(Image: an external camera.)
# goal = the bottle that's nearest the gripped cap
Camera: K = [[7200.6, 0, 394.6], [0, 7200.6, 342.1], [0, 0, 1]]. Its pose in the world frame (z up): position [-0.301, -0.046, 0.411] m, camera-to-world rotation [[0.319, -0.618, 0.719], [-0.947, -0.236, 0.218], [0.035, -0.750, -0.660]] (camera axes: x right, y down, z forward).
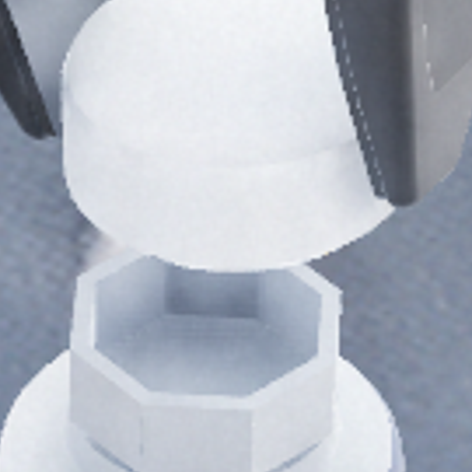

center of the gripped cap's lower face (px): (240, 175)
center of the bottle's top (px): (205, 318)
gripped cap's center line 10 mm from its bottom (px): (237, 70)
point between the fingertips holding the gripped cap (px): (252, 158)
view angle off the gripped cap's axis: 52.9°
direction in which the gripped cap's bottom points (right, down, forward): [0.01, 0.78, 0.62]
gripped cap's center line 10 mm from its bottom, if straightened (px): (243, 74)
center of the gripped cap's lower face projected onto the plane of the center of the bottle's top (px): (237, 280)
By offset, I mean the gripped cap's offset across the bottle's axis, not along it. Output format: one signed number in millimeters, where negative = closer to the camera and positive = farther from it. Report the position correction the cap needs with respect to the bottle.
-4.6
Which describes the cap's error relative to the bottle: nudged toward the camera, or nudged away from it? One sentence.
It's nudged away from the camera.
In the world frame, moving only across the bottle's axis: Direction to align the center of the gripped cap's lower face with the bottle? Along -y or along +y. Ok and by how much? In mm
0.8 mm +y
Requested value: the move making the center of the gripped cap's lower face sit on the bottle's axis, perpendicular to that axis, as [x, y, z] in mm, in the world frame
[-5.2, 0.8, 0.0]
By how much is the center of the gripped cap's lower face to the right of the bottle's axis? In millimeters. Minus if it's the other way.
2.4
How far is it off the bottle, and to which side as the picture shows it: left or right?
2.4 mm to the right
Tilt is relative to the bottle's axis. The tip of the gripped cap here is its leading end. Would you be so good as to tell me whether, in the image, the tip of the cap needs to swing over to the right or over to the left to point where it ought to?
It needs to swing 2.6° over to the left.
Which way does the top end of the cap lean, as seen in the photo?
Left
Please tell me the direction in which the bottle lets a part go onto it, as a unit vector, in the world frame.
[0.00, 0.00, -1.00]
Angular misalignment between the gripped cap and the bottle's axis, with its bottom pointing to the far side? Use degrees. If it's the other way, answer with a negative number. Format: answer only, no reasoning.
-2.9
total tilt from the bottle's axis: 3.9°
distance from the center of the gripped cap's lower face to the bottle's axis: 5.2 mm
